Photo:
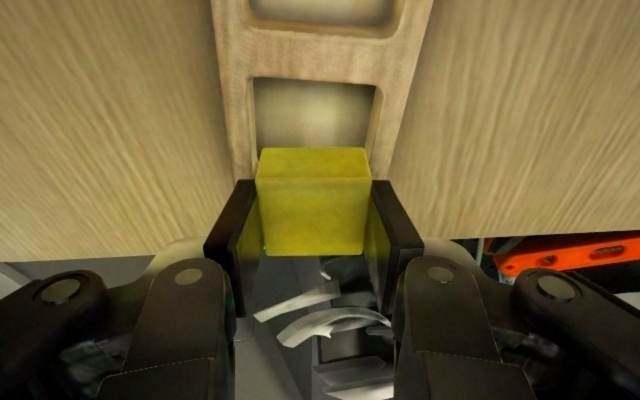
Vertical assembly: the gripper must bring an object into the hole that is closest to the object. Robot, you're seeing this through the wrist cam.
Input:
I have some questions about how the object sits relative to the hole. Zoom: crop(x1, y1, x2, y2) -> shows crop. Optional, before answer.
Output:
crop(150, 20, 440, 310)
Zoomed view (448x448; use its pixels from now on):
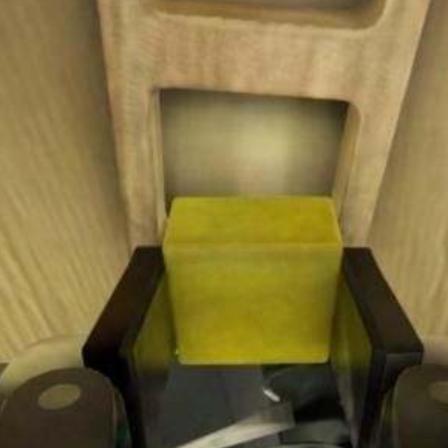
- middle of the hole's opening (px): [251, 186]
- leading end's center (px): [252, 257]
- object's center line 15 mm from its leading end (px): [253, 304]
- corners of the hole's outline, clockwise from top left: [147, 84], [367, 102], [330, 262], [158, 253]
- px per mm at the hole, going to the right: 4.8
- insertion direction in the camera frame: [-0.02, -0.67, 0.75]
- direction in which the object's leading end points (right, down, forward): [-0.02, -0.63, 0.78]
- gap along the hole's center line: 6.2 mm
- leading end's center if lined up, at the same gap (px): [251, 202]
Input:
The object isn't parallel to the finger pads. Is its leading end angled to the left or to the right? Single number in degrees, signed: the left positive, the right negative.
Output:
0
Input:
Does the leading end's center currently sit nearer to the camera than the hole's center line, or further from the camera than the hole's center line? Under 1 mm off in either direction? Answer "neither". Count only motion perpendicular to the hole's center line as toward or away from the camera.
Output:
further
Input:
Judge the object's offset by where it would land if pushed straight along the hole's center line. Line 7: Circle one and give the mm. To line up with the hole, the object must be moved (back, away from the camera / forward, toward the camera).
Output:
Forward, toward the camera, 13.9 mm
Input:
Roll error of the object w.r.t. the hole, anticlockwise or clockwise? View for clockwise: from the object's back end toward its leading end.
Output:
anticlockwise
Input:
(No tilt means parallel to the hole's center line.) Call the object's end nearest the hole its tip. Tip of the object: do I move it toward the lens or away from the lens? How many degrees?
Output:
Toward the lens, 3°
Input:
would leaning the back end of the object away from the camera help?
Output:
yes
